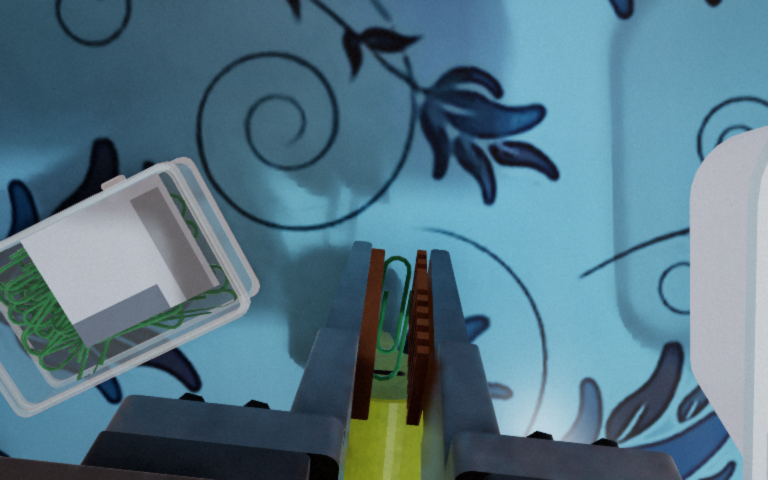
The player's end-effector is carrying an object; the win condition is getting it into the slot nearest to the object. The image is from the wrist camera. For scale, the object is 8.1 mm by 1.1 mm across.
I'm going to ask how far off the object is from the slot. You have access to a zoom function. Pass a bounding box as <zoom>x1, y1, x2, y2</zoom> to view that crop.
<zoom>300, 260, 480, 440</zoom>
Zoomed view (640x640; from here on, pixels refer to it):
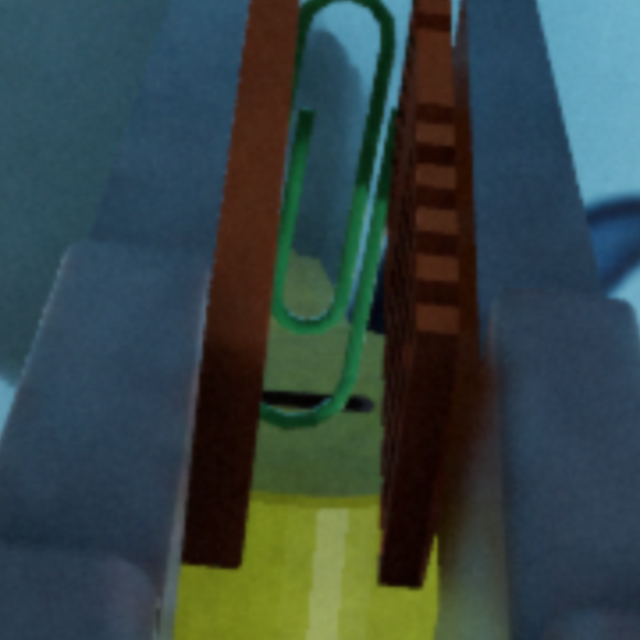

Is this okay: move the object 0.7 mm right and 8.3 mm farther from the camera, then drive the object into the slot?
No. Tilt the object's back end 5° left and 3° closer to the camera, pivoting on its leading end. Then make that move, and guide it straight in.

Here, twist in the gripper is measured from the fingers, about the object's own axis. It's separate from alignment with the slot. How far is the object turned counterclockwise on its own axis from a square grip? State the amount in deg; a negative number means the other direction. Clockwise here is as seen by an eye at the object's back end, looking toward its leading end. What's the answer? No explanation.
2

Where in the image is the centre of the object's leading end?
x=283, y=430

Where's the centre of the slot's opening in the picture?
x=296, y=399

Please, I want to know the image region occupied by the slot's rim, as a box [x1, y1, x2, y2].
[227, 389, 364, 410]

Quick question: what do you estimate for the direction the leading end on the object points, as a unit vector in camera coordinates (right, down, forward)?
[-0.17, 0.97, 0.15]

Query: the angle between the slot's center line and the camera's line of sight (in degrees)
66

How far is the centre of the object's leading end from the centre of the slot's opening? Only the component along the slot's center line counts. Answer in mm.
1.5 mm

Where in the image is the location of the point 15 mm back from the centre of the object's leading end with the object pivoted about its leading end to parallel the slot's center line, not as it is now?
x=302, y=208

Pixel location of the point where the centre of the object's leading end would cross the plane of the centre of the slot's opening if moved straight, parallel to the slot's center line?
x=281, y=451
